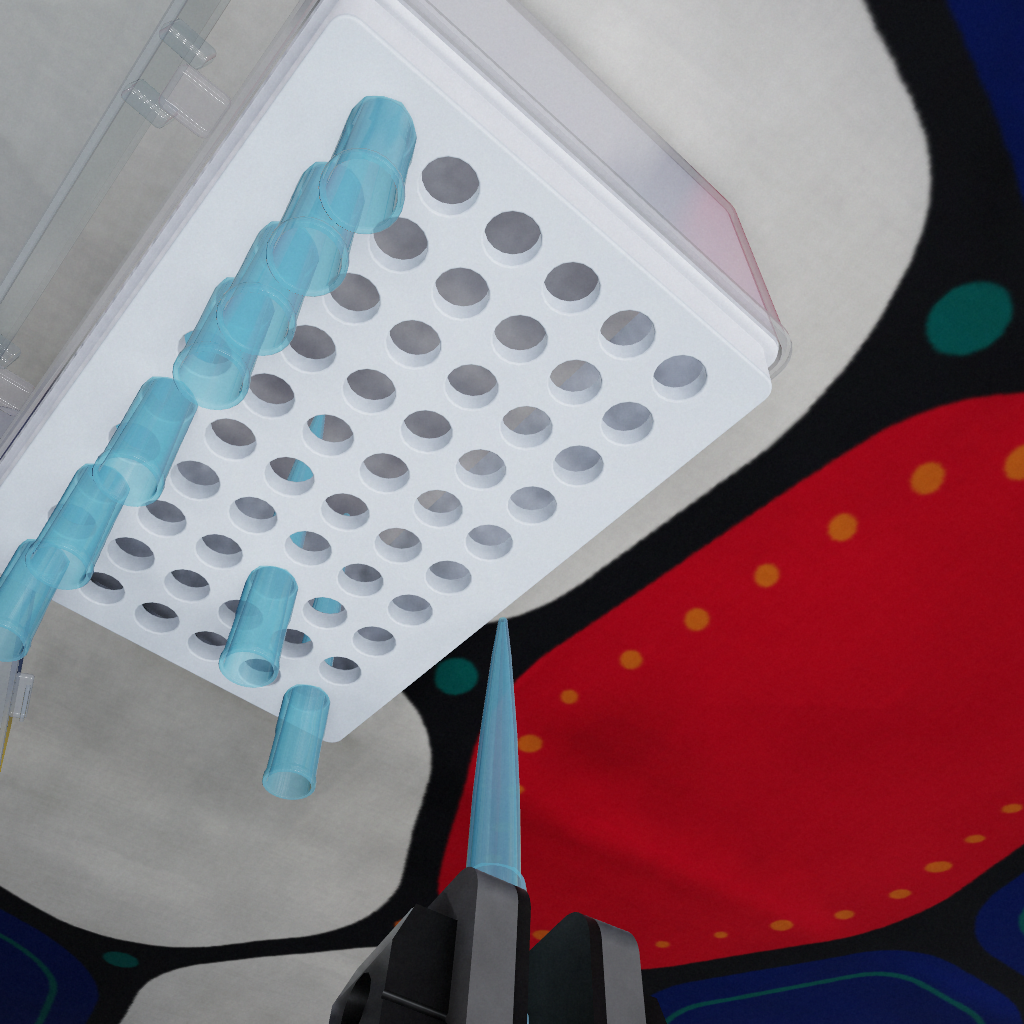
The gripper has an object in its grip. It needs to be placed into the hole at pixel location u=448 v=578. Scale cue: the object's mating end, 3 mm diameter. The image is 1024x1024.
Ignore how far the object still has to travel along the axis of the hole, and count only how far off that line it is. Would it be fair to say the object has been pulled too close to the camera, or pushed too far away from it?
pushed

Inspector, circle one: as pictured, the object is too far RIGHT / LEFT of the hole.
Right

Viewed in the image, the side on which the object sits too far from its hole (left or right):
Right

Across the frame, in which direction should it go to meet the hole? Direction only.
left

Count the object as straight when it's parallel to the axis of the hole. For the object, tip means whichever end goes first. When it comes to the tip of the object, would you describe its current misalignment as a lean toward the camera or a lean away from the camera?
Away

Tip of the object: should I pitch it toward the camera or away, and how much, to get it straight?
Toward, 6°
